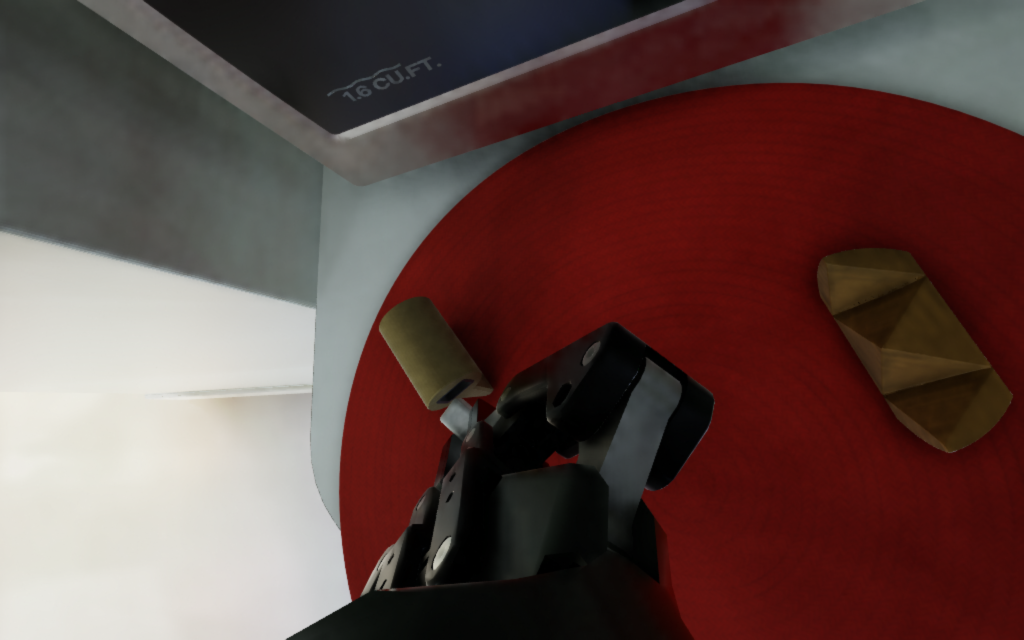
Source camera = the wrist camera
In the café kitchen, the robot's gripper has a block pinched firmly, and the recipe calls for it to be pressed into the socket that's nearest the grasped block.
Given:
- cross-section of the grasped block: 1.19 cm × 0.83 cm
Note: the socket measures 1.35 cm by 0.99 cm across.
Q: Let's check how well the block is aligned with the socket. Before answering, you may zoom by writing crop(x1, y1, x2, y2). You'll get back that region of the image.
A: crop(390, 370, 490, 470)
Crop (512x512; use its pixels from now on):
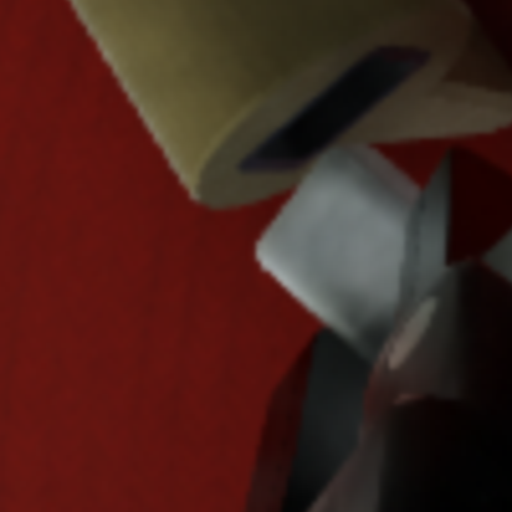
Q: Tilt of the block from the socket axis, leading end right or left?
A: Left
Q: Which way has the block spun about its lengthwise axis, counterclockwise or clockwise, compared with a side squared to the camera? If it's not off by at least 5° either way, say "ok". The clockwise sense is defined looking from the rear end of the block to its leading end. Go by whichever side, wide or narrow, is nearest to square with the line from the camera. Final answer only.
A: Counterclockwise
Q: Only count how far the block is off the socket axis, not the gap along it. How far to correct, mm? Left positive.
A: -6 mm
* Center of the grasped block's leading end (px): (306, 194)
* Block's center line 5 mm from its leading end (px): (349, 233)
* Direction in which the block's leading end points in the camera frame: [-0.76, -0.58, 0.30]
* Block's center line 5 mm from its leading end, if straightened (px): (338, 243)
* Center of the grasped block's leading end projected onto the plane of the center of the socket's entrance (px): (278, 150)
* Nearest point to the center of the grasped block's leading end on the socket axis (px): (365, 153)
